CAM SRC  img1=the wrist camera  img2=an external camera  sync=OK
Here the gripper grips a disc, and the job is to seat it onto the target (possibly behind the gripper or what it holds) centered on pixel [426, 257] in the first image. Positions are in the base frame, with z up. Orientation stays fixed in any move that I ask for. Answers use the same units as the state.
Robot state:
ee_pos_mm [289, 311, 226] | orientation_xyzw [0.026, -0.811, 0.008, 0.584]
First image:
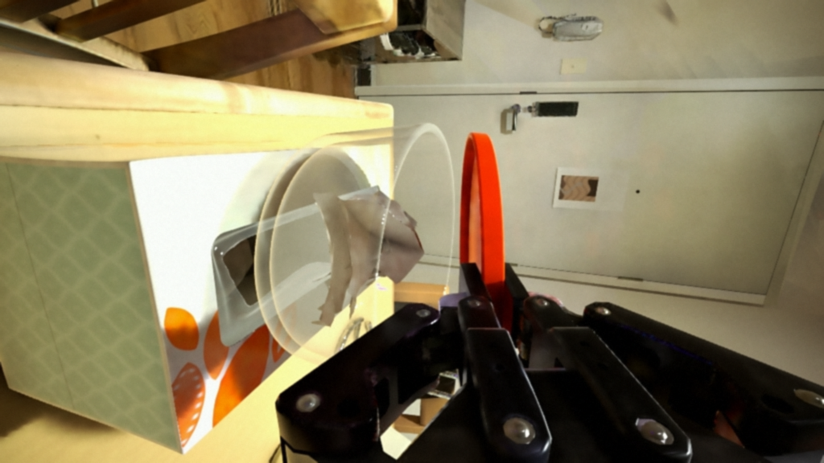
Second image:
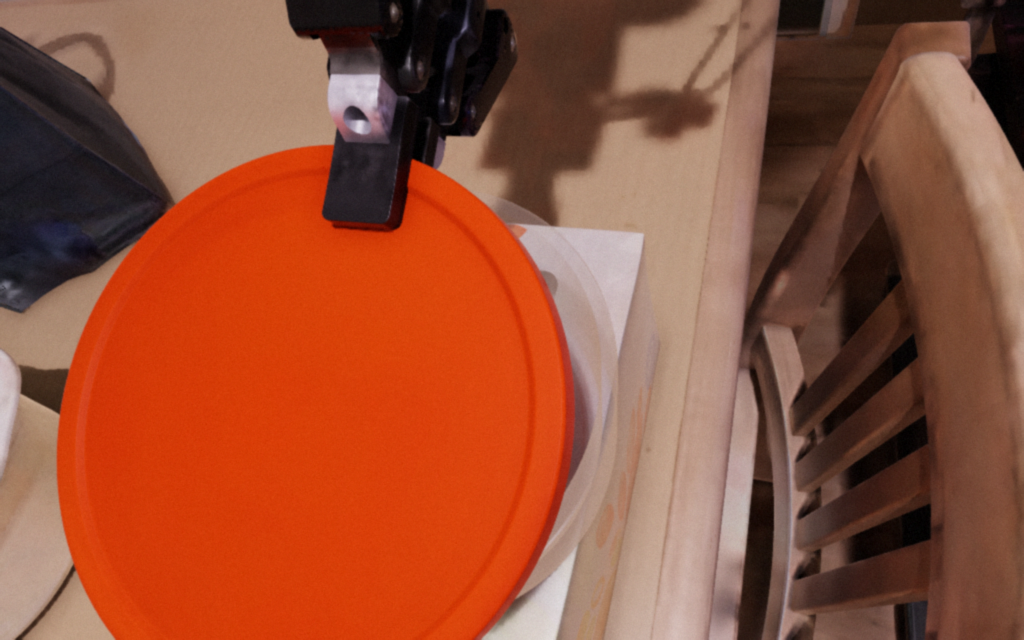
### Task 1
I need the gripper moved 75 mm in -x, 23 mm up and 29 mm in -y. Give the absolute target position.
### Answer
[214, 282, 249]
